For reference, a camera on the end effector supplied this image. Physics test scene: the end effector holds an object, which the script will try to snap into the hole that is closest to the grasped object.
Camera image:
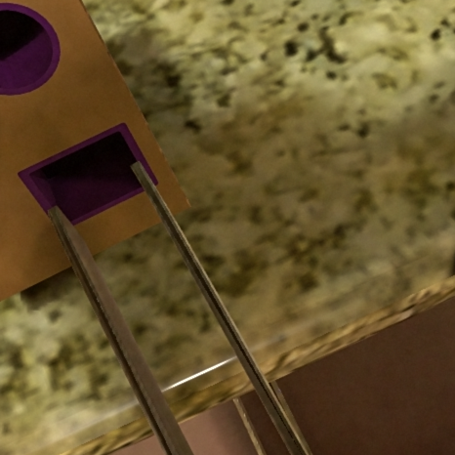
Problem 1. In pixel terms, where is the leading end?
(106, 203)
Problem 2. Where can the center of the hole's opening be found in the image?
(91, 178)
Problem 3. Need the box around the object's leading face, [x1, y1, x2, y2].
[45, 158, 162, 246]
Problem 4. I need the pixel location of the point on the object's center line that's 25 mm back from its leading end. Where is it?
(143, 273)
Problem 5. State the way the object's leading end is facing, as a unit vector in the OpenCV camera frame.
[-0.50, -0.72, 0.48]
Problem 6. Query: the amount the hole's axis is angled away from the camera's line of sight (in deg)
36
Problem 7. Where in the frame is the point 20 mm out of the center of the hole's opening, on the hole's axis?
(109, 222)
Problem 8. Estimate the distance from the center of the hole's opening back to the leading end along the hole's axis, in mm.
24.4
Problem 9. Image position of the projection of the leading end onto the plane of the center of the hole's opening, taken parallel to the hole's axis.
(83, 149)
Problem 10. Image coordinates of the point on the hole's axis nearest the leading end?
(113, 232)
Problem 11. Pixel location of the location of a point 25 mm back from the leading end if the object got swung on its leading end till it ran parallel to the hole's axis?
(133, 267)
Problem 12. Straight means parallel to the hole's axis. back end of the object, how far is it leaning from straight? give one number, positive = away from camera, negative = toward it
+7°
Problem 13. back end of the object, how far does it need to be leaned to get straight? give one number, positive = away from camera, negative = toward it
-7°
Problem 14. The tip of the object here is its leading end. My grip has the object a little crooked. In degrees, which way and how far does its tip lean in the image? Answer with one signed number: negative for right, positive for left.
4°
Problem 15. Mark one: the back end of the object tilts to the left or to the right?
right
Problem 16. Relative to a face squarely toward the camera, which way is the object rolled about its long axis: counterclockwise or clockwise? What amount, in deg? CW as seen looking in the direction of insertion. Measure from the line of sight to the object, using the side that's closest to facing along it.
5° counterclockwise
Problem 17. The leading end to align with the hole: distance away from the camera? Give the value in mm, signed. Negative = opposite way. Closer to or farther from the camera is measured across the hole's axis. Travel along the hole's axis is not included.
+9.5
